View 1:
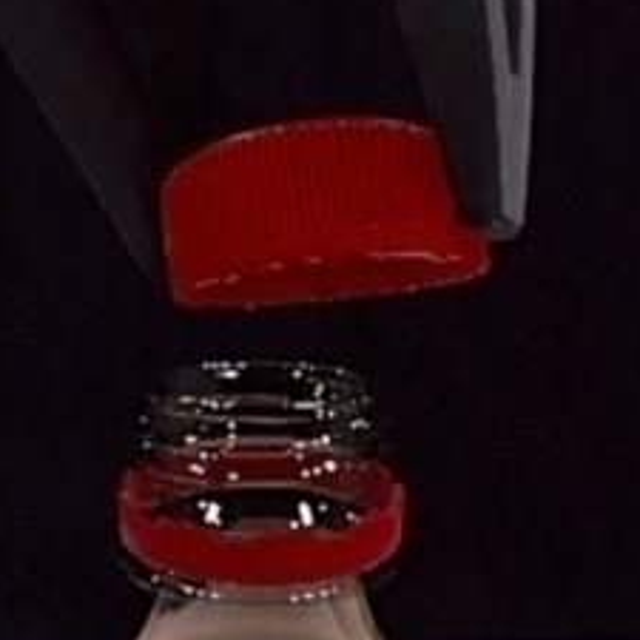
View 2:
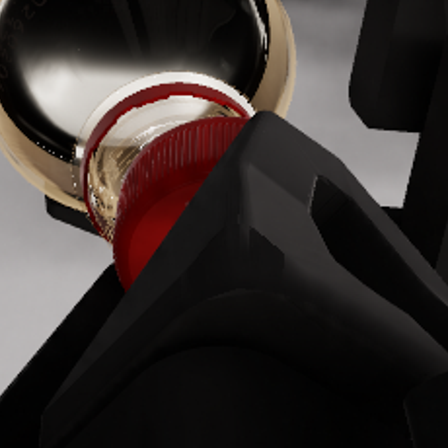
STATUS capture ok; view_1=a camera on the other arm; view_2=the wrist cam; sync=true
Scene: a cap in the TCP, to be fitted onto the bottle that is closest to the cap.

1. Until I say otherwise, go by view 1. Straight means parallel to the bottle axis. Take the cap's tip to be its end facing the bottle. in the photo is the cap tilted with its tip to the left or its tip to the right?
right
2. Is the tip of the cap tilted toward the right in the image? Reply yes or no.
yes
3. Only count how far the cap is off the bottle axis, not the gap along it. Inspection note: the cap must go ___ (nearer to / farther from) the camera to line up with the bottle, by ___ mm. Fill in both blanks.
Farther from, 2.1 mm
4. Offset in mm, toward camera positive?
2.1 mm
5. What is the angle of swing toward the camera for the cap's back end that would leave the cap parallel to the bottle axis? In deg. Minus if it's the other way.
+9
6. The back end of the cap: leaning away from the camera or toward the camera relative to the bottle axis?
Away
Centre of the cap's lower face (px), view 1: (332, 286)
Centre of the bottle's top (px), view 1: (262, 379)
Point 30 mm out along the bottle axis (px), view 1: (263, 86)
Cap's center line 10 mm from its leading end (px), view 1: (318, 188)
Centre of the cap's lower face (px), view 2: (225, 207)
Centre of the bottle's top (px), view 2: (189, 214)
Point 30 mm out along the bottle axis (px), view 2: (227, 328)
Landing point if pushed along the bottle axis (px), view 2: (213, 176)
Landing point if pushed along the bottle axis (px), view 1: (329, 384)
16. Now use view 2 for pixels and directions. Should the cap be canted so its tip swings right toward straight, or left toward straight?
Left
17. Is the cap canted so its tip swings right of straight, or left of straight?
Right
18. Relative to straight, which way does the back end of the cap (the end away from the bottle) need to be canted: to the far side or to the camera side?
Camera side
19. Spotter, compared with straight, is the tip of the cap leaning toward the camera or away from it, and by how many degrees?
Toward the camera, 2°
